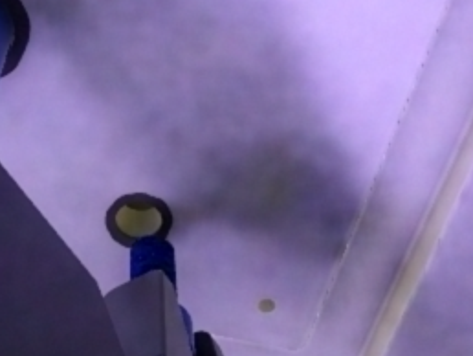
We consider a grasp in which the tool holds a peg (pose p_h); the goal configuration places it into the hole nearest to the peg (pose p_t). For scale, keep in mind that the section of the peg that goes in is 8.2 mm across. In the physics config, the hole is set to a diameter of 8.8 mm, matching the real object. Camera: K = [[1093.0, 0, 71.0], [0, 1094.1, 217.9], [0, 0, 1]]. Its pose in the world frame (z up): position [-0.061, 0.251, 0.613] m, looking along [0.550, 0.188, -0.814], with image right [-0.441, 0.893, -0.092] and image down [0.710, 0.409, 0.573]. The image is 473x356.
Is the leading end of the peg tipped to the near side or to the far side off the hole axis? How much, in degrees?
near side, 1°
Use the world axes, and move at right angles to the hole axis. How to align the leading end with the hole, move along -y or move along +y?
-y
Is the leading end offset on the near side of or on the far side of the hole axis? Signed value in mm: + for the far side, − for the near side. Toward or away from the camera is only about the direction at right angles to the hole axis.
3
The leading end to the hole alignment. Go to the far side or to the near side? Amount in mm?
near side, 3 mm
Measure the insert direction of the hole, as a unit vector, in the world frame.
[0.00, 0.00, -1.00]
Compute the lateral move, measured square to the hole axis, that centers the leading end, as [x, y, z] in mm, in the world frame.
[-1.3, -3.8, 0.0]
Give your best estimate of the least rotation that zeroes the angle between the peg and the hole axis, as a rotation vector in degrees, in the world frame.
[3, 0, 0]
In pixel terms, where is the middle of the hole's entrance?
(138, 221)
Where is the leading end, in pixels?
(152, 251)
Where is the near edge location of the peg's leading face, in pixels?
(153, 233)
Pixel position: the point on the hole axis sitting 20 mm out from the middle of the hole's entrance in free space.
(133, 287)
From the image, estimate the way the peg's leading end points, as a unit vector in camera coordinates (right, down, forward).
[0.04, -0.59, 0.80]
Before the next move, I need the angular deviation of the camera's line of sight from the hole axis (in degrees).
35°
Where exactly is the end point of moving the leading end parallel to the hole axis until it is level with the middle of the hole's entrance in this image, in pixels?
(153, 234)
